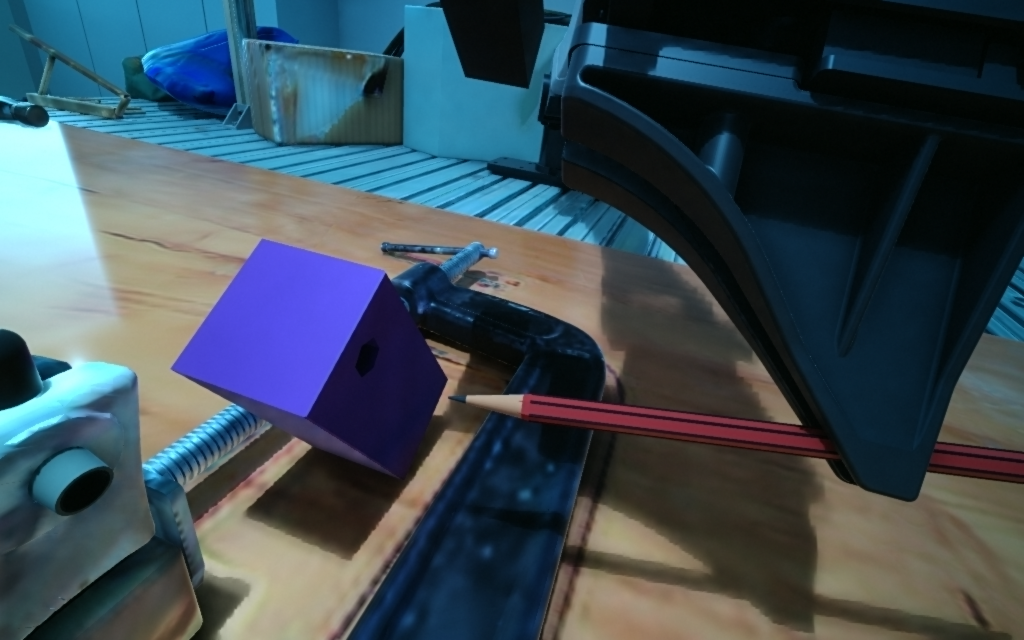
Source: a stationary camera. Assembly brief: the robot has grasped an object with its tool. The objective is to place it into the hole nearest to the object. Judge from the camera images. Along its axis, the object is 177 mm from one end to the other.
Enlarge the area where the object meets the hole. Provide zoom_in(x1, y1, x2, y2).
zoom_in(340, 260, 640, 560)
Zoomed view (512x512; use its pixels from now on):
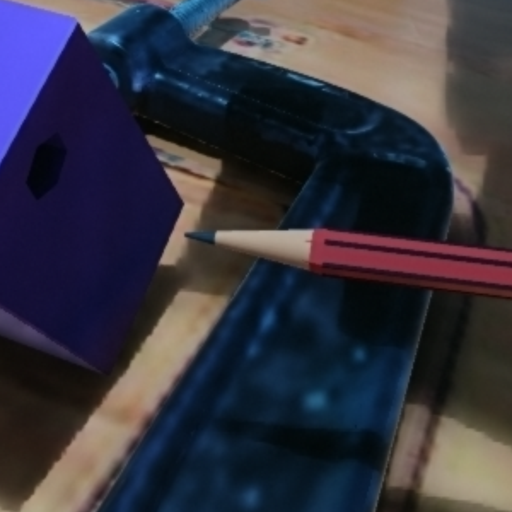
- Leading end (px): (184, 234)
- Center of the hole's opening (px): (47, 166)
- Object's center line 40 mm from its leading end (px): (443, 266)
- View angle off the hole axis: 62 deg
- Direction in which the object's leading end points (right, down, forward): [-0.99, -0.10, 0.12]
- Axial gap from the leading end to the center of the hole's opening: 26.2 mm
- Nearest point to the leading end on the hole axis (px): (192, 211)

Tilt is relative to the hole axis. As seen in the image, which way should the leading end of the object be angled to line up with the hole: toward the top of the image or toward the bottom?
top

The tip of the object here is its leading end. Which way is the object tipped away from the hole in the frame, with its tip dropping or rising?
dropping

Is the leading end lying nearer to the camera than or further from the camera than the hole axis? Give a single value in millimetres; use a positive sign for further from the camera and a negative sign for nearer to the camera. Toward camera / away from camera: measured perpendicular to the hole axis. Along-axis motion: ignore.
0.0

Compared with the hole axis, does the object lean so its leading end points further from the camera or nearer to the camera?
Nearer

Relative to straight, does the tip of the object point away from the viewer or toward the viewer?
toward
